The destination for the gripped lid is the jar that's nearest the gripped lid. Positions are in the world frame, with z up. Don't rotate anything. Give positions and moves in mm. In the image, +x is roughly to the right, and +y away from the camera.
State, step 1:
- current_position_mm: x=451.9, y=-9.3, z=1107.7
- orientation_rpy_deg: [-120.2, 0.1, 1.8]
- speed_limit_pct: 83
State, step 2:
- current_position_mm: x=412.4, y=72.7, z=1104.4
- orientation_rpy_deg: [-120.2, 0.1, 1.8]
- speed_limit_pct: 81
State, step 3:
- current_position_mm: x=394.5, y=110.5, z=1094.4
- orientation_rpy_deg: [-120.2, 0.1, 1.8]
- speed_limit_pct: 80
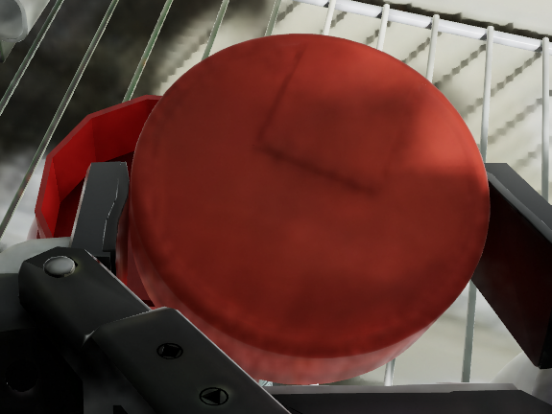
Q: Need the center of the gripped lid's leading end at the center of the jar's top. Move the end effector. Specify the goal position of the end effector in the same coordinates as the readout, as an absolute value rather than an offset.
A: x=369.5, y=125.7, z=1082.5

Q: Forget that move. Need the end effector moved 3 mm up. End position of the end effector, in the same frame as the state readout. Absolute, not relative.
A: x=394.5, y=110.5, z=1097.4

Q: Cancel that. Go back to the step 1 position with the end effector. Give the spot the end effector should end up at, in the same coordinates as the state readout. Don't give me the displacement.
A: x=451.9, y=-9.3, z=1107.7
